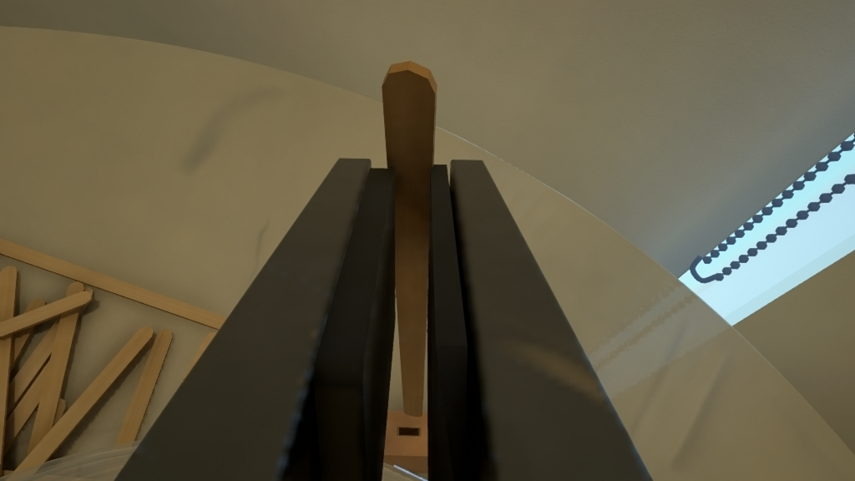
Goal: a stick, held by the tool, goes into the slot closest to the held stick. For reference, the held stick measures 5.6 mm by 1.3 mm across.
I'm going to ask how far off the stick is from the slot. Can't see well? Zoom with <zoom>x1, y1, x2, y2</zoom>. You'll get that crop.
<zoom>360, 340, 460, 440</zoom>
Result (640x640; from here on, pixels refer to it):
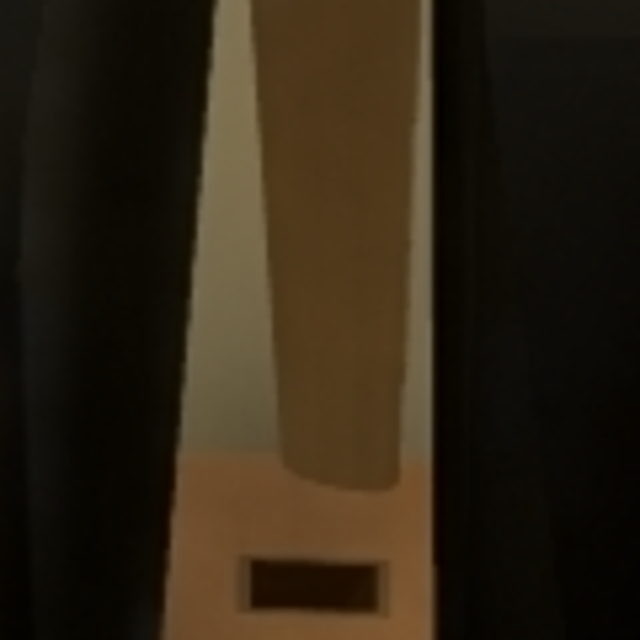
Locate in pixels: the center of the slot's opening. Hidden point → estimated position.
(314,586)
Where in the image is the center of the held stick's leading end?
(342,476)
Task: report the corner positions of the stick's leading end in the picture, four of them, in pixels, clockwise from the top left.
(298,454), (391,470), (387,497), (293,481)
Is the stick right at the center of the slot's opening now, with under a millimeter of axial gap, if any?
No
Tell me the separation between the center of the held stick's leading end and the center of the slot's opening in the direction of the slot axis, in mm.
21 mm
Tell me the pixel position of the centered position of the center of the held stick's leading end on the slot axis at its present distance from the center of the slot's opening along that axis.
(398,476)
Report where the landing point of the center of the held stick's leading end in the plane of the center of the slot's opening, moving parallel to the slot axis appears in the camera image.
(263,586)
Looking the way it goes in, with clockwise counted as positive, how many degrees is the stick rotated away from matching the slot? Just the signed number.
+11
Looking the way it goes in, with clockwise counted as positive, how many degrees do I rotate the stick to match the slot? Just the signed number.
-11
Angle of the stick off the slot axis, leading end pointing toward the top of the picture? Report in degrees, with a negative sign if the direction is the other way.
1
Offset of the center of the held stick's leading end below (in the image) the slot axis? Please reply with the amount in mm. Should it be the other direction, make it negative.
0
